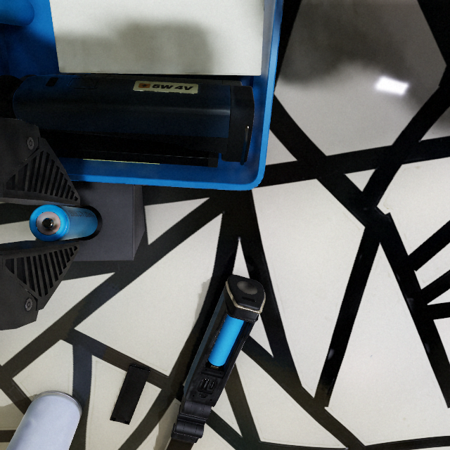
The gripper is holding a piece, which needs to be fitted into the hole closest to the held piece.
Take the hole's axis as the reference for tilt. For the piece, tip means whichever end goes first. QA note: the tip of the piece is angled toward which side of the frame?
Right
